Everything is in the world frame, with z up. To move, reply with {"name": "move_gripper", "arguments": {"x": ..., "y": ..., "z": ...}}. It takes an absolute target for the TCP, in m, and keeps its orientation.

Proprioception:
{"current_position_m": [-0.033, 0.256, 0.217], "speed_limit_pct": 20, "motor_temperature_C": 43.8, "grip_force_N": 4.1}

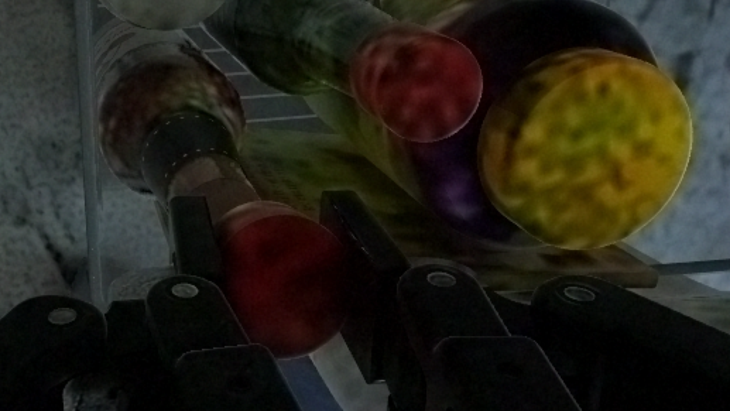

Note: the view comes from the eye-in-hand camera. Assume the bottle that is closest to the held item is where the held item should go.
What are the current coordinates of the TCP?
[-0.033, 0.256, 0.217]
